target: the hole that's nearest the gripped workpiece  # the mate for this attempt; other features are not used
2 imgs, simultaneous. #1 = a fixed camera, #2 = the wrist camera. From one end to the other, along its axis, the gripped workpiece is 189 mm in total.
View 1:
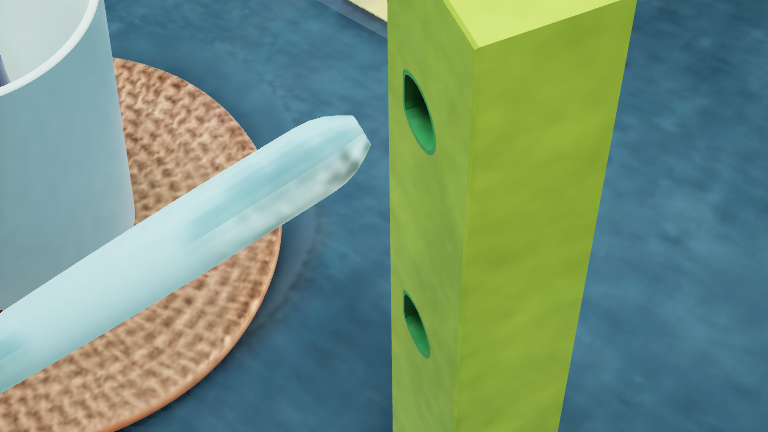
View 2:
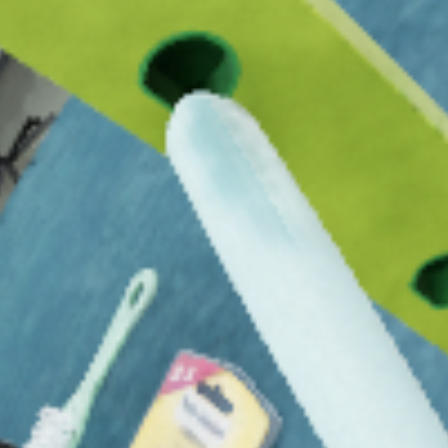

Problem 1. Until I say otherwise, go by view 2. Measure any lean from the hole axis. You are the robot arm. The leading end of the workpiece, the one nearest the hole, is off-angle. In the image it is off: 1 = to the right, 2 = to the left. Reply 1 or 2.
2
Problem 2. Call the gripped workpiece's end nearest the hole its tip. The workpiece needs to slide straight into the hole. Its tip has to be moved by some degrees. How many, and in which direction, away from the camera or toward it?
15 degrees, away from the camera.
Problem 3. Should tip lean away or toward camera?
away
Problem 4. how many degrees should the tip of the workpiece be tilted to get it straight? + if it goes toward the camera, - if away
-15°
